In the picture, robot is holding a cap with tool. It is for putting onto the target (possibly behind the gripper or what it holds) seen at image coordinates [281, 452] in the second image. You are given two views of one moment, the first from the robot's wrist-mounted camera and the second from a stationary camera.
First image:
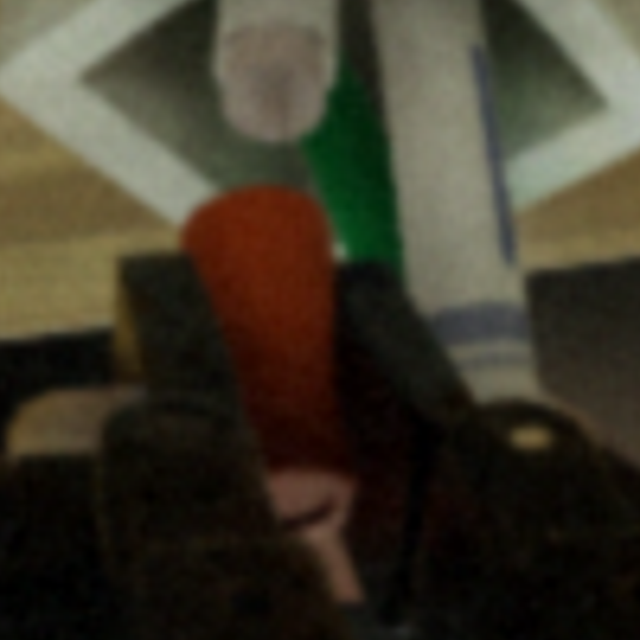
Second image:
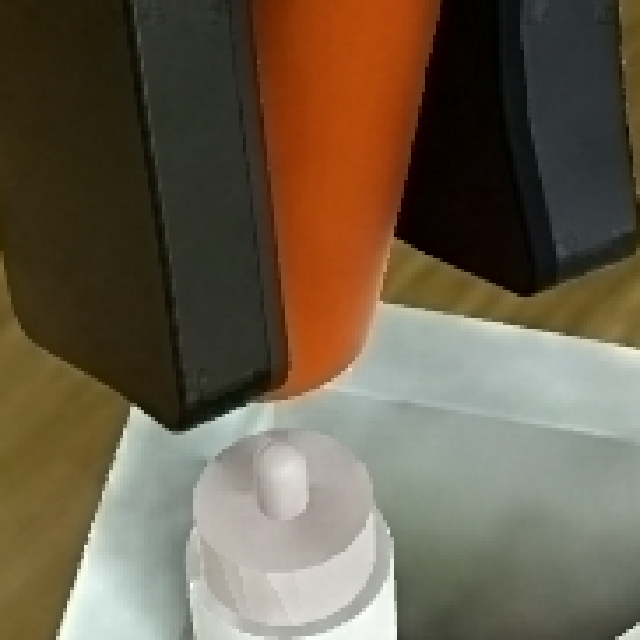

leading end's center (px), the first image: (254, 233)
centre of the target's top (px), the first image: (273, 135)
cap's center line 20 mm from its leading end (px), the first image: (275, 393)
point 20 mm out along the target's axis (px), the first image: (276, 282)
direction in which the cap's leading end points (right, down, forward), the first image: [0.02, -0.73, 0.68]
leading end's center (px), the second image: (241, 303)
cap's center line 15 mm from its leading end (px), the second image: (271, 122)
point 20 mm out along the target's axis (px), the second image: (301, 265)
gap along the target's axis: 15.6 mm
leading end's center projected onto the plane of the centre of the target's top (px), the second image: (231, 445)
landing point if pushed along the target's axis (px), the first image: (253, 121)
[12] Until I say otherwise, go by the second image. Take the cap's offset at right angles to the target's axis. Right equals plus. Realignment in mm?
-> 3.3 mm
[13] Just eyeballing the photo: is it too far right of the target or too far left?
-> It's too far left.
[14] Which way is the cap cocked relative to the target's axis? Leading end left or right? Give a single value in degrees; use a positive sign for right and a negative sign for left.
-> -3
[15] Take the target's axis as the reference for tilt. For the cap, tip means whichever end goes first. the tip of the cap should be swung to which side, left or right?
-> right
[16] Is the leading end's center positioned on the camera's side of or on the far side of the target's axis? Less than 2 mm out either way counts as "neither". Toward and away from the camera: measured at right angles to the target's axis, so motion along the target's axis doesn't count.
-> neither
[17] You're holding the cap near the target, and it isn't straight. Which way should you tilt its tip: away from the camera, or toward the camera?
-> away
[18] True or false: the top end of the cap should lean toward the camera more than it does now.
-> True
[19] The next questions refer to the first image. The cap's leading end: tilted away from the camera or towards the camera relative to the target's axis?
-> away
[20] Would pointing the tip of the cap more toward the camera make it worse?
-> No
